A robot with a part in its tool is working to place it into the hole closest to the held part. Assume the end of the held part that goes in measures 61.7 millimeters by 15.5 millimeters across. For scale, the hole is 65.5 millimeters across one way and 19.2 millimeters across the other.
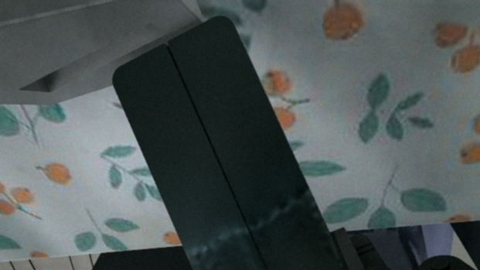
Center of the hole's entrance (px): (95, 60)
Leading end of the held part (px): (172, 46)
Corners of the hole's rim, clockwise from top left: (17, 89), (149, 22), (167, 33), (50, 92)
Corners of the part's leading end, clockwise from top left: (112, 70), (221, 12), (228, 24), (129, 76)
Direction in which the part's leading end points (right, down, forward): [-0.41, -0.91, 0.05]
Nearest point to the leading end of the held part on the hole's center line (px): (99, 71)
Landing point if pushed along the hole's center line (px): (167, 36)
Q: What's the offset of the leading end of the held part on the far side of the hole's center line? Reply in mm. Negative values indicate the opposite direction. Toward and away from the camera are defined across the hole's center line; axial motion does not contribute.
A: 1.5
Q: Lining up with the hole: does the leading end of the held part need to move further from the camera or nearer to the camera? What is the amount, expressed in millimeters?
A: Nearer, 1.5 mm
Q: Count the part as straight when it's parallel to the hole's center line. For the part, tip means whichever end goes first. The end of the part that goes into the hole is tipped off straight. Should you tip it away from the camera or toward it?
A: toward
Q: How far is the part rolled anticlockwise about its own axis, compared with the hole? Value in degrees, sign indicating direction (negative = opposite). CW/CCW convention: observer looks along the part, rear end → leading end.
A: -1
